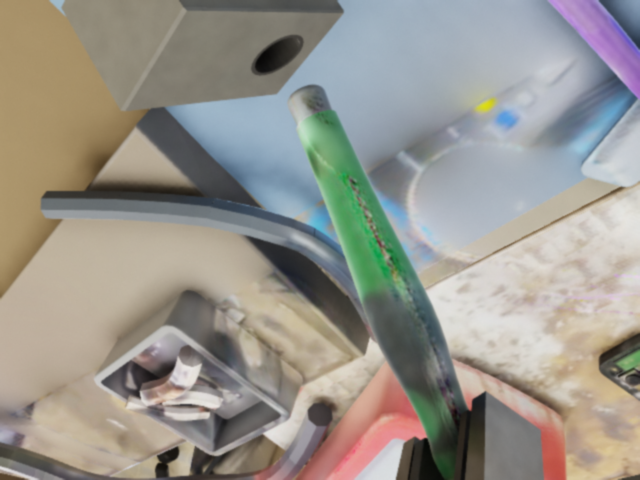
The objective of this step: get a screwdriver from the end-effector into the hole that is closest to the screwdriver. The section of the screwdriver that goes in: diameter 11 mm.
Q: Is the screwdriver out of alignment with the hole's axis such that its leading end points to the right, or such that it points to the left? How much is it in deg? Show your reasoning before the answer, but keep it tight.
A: Leading end at (303, 92)
50 mm back along its center line: (388, 283)
If it were straight, that would be at (417, 268)
The difference has a component of 32.7 px to the left
At about 4.44 px/mm, that's 32.7 / 4.44 = 7.4 mm
Its back end leans asin(7.4 / 50) = 9° that way, so its leading end points to the right
Answer: 9 deg right
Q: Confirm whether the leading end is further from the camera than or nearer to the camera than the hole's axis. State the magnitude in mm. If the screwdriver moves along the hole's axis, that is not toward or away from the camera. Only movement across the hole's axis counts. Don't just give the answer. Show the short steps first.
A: Leading end at (303, 92), hole at (277, 55)
Gap along the axis ≈ 11.4 mm
Pushed straight in, it lands at (279, 54)
Its miss has a component of 0.4 px further from the camera
Scale that way ≈ 1.82 px/mm
Offset = 0.4 / 1.82 = 0.2 mm
Answer: 0.2 mm further
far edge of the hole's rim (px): (283, 64)
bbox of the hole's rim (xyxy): [254, 37, 300, 72]
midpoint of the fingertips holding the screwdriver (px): (468, 440)
